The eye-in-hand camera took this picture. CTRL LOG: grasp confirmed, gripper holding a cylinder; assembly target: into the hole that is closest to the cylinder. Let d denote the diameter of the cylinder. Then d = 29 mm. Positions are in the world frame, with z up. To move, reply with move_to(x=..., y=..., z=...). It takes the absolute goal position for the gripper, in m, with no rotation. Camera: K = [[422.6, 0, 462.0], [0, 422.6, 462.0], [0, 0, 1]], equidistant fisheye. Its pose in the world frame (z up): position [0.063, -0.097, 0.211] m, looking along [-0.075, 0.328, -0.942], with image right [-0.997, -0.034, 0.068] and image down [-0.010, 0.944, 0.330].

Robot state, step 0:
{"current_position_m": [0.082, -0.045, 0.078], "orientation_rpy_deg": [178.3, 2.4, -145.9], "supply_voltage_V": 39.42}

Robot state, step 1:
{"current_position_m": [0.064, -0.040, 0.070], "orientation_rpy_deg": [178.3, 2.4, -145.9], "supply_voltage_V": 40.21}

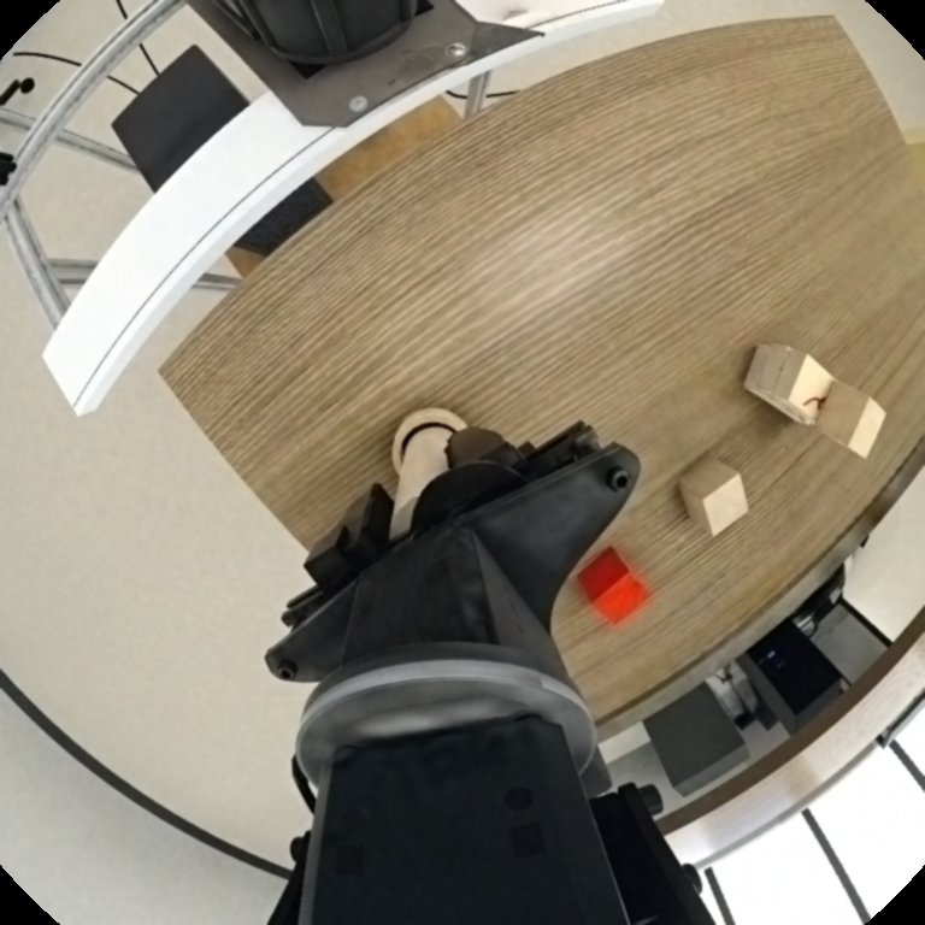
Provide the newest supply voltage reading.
40.21 V
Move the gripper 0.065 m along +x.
move_to(x=0.129, y=-0.040, z=0.070)
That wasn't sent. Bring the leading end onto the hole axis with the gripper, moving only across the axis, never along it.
move_to(x=0.065, y=-0.040, z=0.070)
